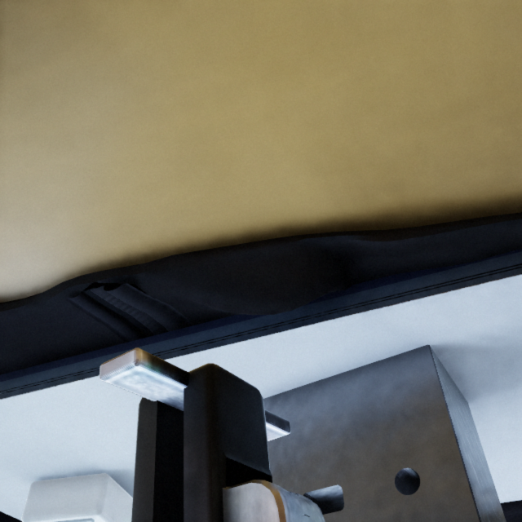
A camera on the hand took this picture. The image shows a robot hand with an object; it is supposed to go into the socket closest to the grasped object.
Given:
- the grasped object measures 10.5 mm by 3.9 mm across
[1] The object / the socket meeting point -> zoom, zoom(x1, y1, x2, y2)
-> zoom(200, 292, 430, 522)
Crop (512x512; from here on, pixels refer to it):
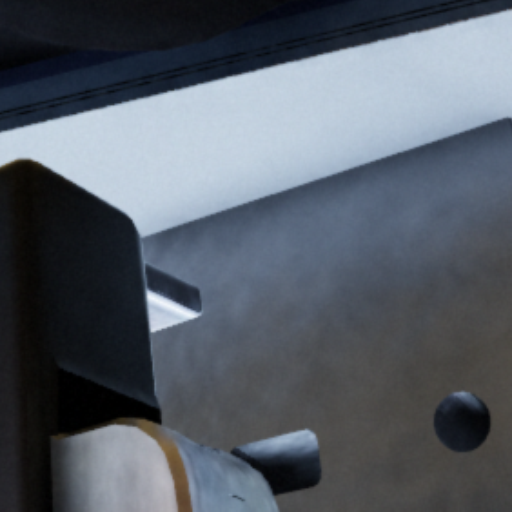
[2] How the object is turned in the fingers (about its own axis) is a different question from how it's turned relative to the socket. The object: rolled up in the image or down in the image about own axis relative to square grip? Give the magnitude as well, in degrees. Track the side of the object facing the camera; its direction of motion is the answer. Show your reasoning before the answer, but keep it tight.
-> Across its leading end, its midline runs from x=165, y=297 to x=169, y=329
Square in the fingers, that would run from x=165, y=298 to x=170, y=328
So it's rolled about 1° down in the image
Answer: 1° down
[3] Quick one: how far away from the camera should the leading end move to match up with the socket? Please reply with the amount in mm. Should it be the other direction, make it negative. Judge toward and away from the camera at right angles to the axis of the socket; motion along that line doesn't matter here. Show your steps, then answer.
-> Leading end at x=167, y=313, socket at x=273, y=466
Gap along the axis ≈ 45.4 mm
Pushed straight in, it lands at x=324, y=428
Its miss has a component of 25.8 px closer to the camera
Scale that way ≈ 6.24 px/mm
Offset = 25.8 / 6.24 = 4.1 mm
Answer: 4.1
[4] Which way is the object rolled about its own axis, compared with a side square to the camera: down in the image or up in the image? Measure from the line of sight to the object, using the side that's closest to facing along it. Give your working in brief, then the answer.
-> Across its leading end, its midline runs from x=165, y=297 to x=169, y=329
Square to the camera, that would run from x=173, y=298 to x=161, y=328
So it's rolled about 36° up in the image
Answer: Up
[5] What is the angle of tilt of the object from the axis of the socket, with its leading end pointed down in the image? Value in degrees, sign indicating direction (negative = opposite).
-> -7
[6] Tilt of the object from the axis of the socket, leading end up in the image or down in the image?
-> Up
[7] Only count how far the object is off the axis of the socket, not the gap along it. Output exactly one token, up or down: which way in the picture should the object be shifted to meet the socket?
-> down
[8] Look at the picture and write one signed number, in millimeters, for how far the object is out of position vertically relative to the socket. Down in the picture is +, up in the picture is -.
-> -8.4 mm
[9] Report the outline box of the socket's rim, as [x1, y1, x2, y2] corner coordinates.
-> [227, 427, 323, 505]
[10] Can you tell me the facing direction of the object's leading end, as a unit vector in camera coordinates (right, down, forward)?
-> [0.54, 0.46, 0.70]
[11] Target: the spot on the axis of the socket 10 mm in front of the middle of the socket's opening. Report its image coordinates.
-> x=242, y=445
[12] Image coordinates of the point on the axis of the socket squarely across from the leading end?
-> x=108, y=359
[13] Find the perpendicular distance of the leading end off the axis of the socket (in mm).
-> 9.4
